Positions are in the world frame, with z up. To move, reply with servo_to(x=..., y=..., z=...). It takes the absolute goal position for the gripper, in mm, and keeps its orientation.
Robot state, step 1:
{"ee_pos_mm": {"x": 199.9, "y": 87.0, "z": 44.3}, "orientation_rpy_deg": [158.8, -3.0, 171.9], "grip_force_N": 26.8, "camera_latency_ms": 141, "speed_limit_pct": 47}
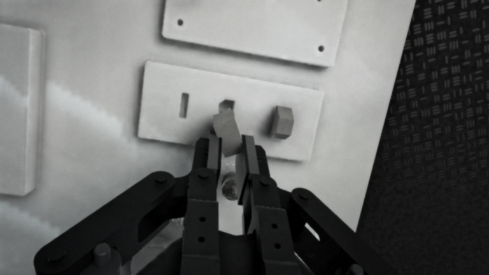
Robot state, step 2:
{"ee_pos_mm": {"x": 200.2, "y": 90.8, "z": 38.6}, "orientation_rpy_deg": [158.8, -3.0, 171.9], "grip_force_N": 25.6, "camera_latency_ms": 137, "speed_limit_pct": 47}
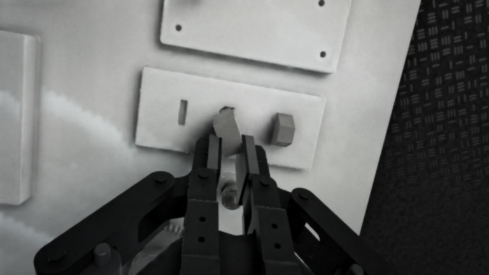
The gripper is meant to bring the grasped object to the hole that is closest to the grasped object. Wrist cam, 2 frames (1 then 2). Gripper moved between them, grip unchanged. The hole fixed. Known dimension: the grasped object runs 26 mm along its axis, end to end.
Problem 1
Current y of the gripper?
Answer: 90.8 mm
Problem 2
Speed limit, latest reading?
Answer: 47%
